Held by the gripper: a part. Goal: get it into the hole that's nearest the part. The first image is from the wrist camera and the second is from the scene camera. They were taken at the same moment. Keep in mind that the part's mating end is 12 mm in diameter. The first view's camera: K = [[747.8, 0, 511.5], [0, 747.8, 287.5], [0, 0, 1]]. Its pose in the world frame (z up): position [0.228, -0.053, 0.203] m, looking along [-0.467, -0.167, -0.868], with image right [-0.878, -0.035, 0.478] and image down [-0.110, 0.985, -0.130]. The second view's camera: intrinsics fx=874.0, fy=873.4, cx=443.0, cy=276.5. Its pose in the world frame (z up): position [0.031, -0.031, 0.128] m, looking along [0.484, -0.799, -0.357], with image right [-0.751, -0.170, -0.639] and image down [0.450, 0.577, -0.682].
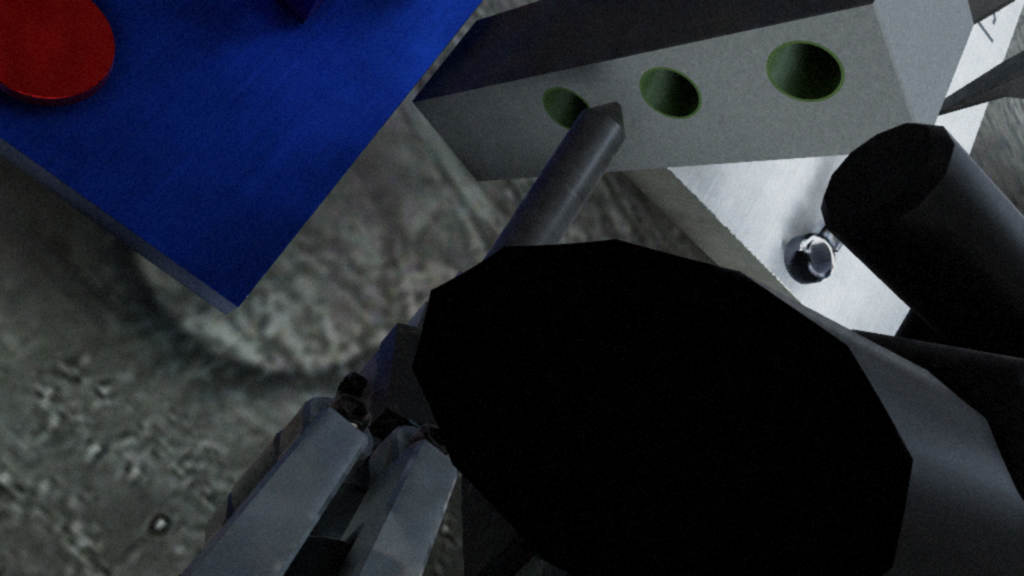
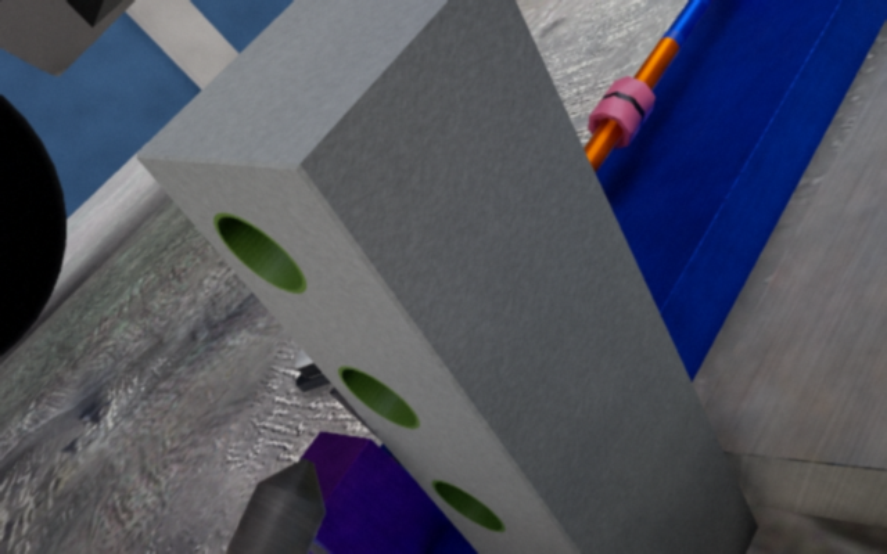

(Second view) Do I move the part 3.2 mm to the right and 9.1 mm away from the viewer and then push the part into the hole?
Not yet. That move goes the wrong way. Tilt the part's rear end 13° to the left, pivoting on its leading end. Move the part 3.2 mm to the right and 9.1 mm toward the viewer. Then push it straight in.
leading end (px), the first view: (617, 104)
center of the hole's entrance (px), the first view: (670, 93)
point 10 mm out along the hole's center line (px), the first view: (652, 122)
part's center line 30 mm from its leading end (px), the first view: (548, 209)
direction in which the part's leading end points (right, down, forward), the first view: [0.54, -0.83, 0.17]
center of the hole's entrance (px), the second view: (378, 398)
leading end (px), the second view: (308, 461)
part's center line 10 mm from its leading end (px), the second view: (282, 519)
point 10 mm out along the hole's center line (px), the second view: (342, 448)
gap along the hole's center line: 13.0 mm
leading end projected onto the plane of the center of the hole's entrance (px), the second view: (354, 399)
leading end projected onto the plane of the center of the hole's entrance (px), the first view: (641, 66)
